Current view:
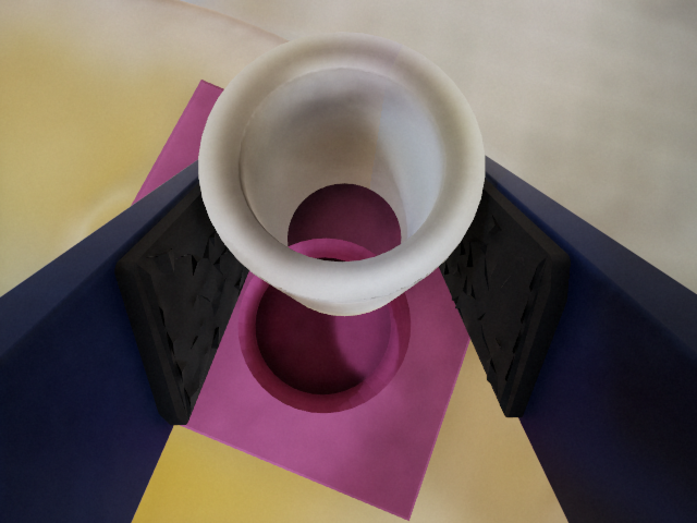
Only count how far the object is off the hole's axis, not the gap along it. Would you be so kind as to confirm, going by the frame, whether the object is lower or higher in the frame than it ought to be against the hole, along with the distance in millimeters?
Higher, 23 mm
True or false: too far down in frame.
False
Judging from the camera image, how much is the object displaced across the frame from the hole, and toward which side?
5 mm toward the right
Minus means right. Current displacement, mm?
-5 mm
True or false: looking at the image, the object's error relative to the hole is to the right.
True
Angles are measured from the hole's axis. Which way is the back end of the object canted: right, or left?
It's canted left.
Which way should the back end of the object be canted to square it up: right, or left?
It should be canted right.
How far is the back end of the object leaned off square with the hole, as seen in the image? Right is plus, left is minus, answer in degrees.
-4°
